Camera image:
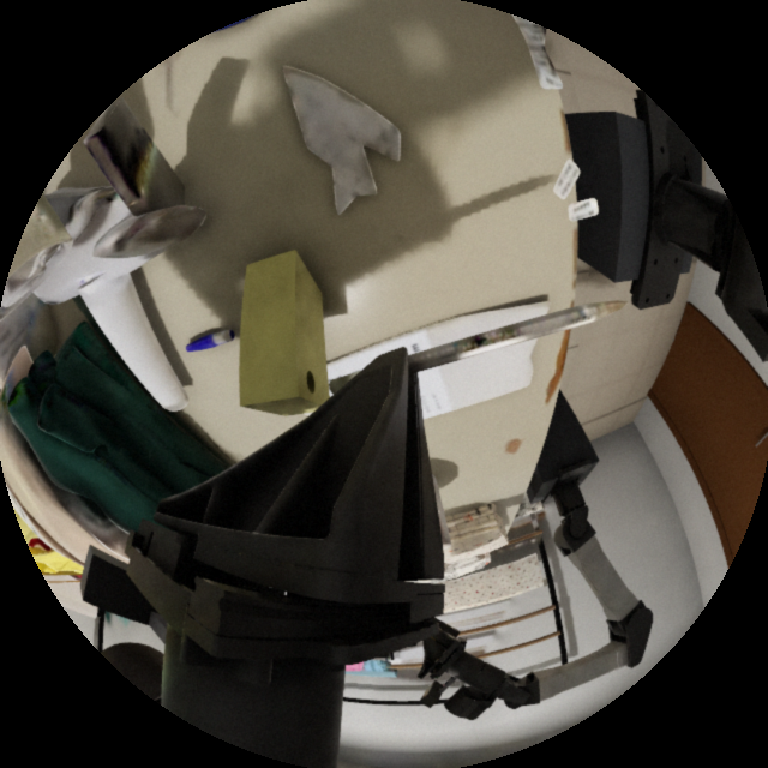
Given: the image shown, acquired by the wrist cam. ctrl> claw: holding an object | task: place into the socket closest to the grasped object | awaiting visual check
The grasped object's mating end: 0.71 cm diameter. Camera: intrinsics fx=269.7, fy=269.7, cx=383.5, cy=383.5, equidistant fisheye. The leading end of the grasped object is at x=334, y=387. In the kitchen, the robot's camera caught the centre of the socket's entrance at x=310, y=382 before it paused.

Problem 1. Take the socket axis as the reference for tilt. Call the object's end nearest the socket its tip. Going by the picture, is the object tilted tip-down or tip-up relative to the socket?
tip-down
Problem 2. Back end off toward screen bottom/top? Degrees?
Toward screen top, 7°
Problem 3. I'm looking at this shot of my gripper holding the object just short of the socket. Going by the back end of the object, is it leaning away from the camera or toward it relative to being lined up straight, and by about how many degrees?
Toward the camera, 20°
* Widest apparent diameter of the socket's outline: 23 px
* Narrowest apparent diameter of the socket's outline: 7 px
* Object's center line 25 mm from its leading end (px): x=384, y=372
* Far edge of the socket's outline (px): x=314, y=381
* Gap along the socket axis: 9.8 mm
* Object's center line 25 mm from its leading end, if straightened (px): x=390, y=378
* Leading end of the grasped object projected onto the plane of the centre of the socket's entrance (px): x=313, y=390
